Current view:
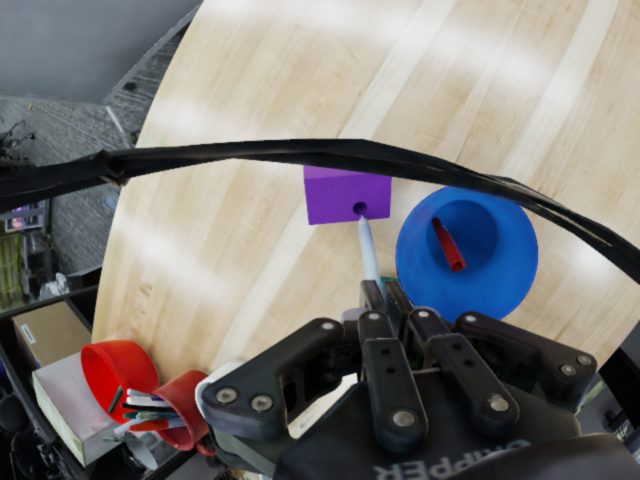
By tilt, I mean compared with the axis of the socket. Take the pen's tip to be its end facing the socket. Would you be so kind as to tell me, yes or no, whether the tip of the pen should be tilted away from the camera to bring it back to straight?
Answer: Yes
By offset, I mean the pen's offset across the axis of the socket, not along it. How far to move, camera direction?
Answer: 5 mm toward the camera.
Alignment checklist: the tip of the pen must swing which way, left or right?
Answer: left
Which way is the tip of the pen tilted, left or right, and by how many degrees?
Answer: Right, 4 degrees
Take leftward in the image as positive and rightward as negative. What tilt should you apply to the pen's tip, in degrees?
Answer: 4°
